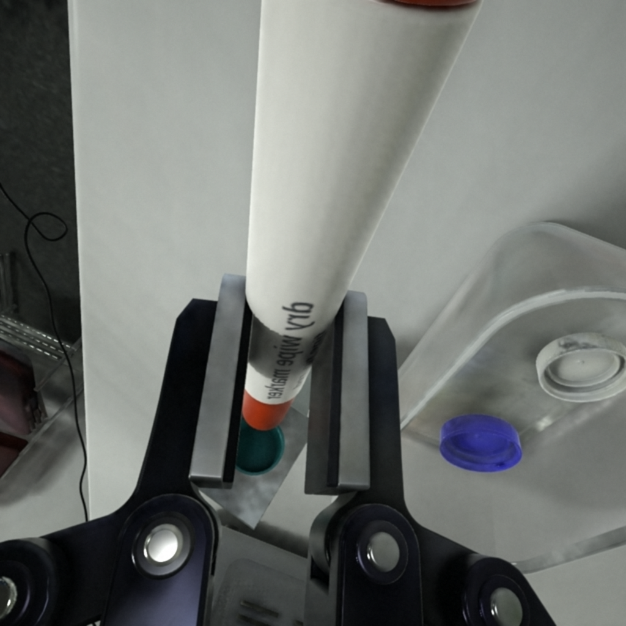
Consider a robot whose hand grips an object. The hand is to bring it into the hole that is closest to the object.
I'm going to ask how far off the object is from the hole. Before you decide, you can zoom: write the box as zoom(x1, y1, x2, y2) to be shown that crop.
zoom(180, 330, 370, 520)
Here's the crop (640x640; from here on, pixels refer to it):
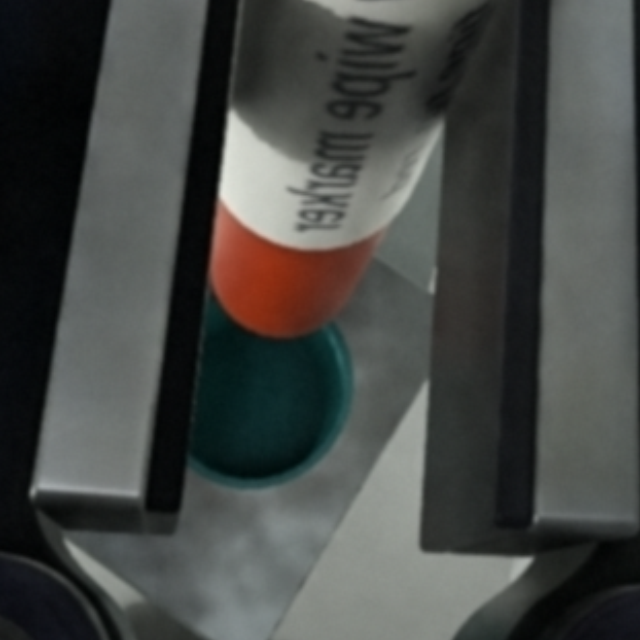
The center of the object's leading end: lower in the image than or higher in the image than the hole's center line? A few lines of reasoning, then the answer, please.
Leading end at (284, 264), hole at (255, 382)
Gap along the axis ≈ 3.5 mm
Pushed straight in, it lands at (282, 271)
Its miss has a component of 111.7 px toward the top of the picture
Scale that way ≈ 9.69 px/mm
Offset = 111.7 / 9.69 = 11.5 mm
Final answer: Higher
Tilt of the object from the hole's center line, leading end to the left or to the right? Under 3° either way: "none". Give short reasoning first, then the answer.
Leading end at (284, 264)
50 mm back along its center line: (333, 74)
If it were straight, that would be at (334, 114)
The difference has a component of 2.8 px to the left
At about 13.76 px/mm, that's 2.8 / 13.76 = 0.2 mm
Its tail end leans asin(0.2 / 50) = 0° that way
Final answer: none
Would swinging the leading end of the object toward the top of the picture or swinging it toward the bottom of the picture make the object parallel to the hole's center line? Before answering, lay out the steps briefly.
Leading end at (284, 264)
50 mm back along its center line: (333, 74)
If it were straight, that would be at (334, 114)
The difference has a component of 39.7 px toward the top of the picture
At about 13.06 px/mm, that's 39.7 / 13.06 = 3.0 mm
Its tail end leans asin(3.0 / 50) = 3° that way, so its leading end points toward the bottom of the picture
Final answer: Up
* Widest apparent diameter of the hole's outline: 190 px
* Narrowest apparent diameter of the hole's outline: 179 px
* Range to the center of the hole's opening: 14.5 cm
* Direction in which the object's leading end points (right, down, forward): [-0.18, 0.49, 0.85]
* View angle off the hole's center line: 8°
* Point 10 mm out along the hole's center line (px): (260, 368)
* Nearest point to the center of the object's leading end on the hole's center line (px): (256, 377)
